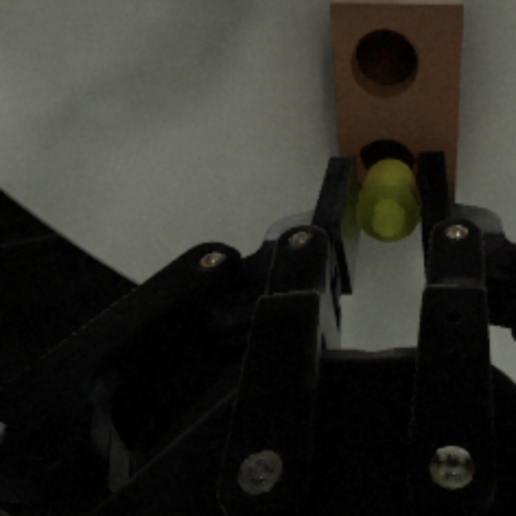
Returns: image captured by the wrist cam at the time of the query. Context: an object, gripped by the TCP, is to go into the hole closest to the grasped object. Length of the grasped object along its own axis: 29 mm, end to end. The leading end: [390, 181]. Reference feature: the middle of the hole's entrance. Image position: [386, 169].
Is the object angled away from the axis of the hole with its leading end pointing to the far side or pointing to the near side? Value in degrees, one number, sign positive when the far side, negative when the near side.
-1

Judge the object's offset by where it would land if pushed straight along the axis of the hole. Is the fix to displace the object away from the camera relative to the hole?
No

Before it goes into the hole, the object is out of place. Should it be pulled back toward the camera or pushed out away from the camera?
Pulled back
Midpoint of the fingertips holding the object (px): [388, 182]
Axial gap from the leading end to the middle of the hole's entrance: 0.3 cm
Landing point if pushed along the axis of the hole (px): [391, 178]
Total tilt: 1°
